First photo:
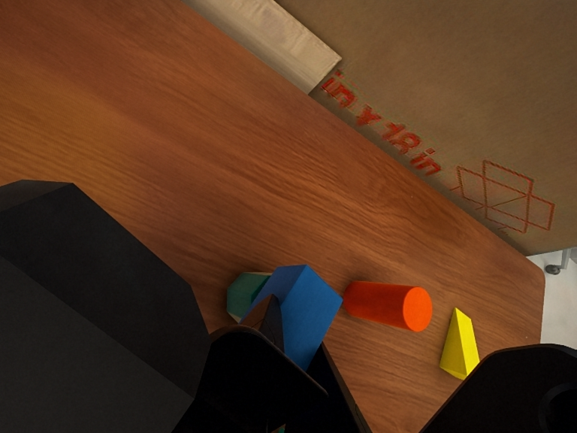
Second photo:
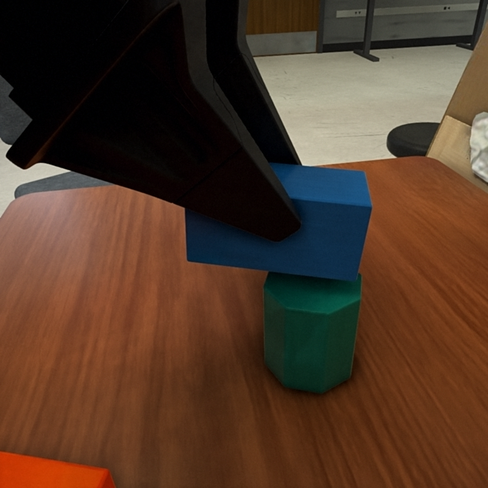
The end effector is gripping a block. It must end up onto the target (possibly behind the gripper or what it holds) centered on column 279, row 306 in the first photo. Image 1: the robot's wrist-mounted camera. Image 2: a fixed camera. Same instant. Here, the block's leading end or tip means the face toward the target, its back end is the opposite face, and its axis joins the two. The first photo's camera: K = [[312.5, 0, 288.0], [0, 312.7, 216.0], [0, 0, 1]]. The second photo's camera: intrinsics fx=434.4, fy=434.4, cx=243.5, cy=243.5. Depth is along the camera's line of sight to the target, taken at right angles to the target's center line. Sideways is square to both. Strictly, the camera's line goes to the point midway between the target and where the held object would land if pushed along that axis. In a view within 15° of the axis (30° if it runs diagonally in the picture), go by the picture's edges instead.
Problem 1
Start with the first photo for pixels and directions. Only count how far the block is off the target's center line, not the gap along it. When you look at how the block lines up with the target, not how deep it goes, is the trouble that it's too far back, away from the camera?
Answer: No
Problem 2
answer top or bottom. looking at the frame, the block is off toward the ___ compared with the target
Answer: bottom
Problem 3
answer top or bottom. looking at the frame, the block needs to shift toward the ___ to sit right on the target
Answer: top
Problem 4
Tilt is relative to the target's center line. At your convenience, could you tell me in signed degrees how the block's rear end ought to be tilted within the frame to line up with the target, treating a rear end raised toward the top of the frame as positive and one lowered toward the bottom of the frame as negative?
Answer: -4°
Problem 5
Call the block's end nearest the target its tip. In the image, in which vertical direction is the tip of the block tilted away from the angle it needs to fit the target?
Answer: Down
